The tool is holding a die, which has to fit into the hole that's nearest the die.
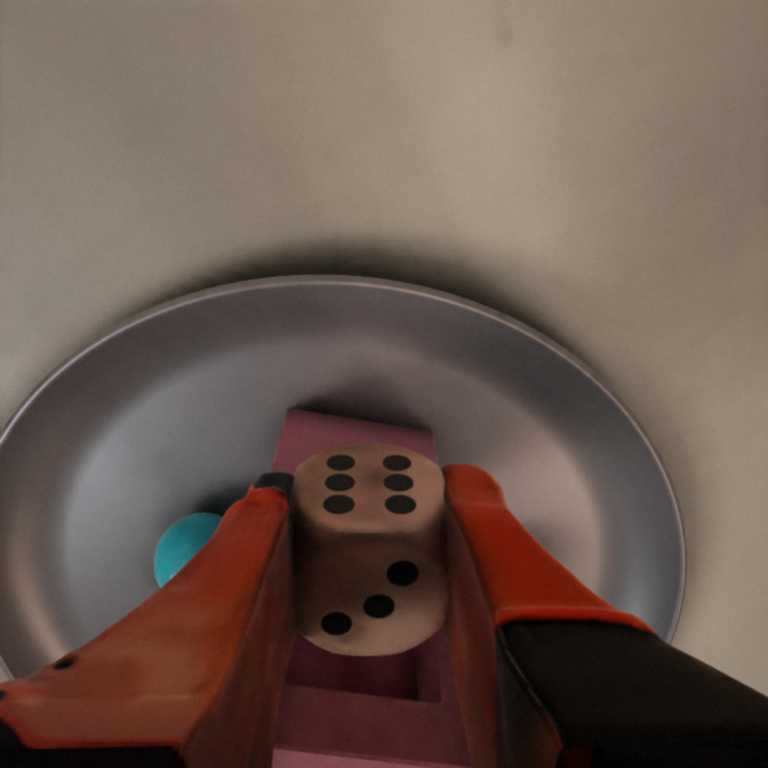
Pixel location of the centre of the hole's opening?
(365, 632)

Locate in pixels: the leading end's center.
(366, 601)

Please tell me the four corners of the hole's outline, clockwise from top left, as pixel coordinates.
(301, 572), (430, 591), (442, 704), (283, 683)

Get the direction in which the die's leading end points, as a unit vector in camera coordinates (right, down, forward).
[-0.03, 0.89, 0.45]

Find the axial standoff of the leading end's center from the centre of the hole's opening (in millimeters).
11.5 mm

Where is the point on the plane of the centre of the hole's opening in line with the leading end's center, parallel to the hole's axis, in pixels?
(356, 643)

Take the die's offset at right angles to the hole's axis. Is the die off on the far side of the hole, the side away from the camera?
No

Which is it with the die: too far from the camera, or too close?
Too close to the camera, 3.4 mm.

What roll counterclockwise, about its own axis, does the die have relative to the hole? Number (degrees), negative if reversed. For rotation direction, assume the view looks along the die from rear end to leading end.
+2

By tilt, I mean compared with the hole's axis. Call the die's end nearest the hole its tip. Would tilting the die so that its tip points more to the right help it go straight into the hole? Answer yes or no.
no

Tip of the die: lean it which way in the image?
Left

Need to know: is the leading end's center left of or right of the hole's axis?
Left

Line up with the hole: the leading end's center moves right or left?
Right

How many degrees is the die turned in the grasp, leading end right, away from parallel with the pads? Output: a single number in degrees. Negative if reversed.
-1

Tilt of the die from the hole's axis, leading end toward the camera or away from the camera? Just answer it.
Away
